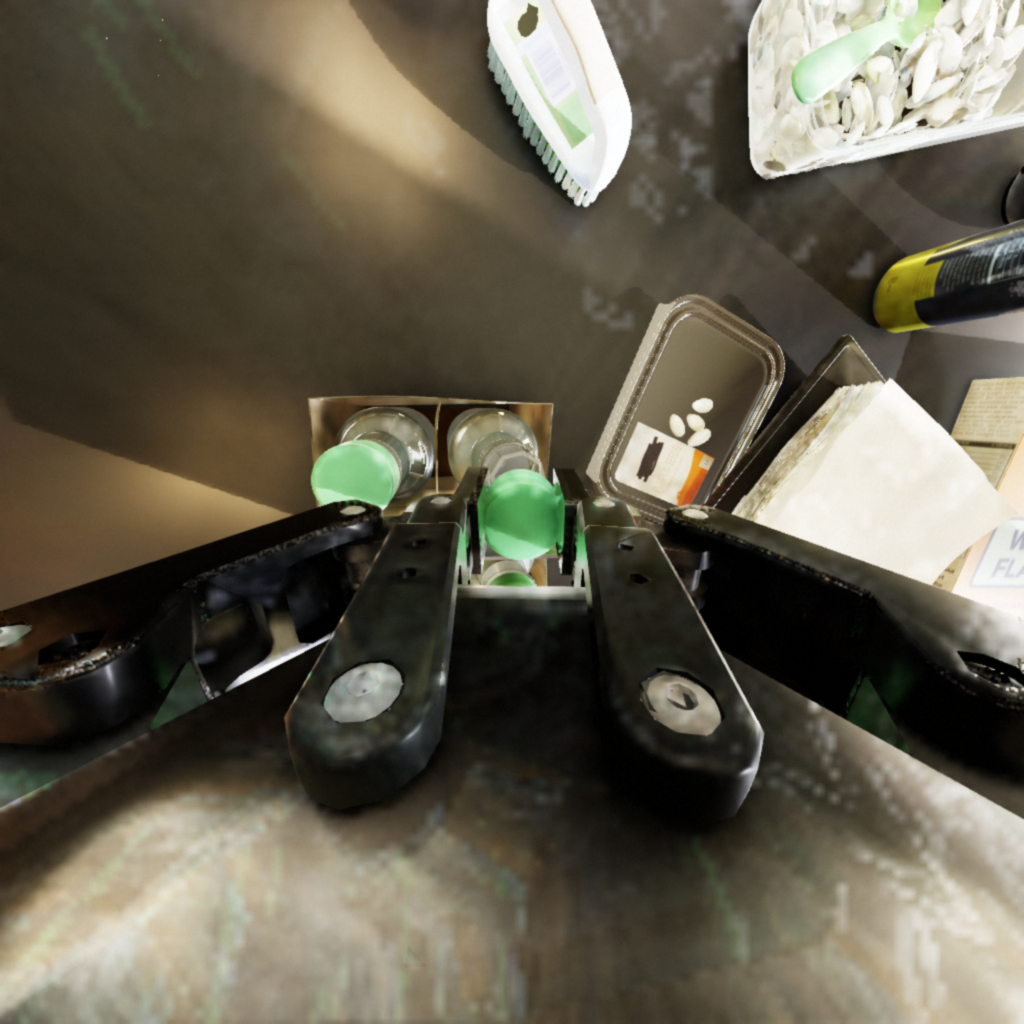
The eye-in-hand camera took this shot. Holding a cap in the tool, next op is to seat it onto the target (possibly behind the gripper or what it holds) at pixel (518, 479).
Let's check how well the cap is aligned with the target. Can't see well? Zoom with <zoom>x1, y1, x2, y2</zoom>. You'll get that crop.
<zoom>430, 430, 590, 590</zoom>
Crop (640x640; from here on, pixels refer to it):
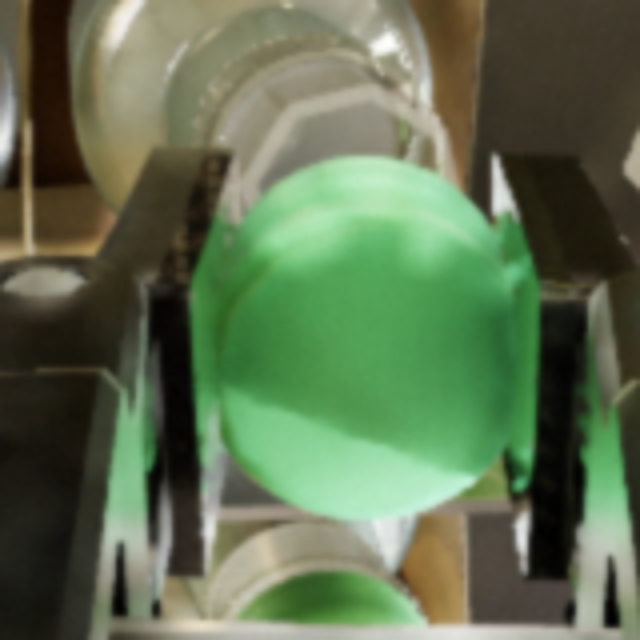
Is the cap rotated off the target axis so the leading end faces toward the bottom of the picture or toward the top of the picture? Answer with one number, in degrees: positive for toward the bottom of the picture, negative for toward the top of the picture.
-5
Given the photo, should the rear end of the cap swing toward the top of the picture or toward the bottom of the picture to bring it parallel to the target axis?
up
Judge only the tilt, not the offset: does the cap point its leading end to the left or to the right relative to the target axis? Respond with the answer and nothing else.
right
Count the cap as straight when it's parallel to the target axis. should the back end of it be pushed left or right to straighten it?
right
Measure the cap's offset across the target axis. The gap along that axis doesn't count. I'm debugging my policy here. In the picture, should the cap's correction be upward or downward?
Upward
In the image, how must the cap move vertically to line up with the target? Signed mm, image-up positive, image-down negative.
+7.7 mm
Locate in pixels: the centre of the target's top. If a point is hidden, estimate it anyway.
[353, 197]
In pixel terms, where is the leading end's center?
[363, 295]
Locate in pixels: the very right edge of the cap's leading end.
[508, 298]
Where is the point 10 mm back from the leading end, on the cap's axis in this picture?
[364, 337]
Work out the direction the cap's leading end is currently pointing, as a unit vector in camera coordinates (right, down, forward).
[0.01, -0.36, 0.93]
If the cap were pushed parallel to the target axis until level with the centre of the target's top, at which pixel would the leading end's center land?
[351, 281]
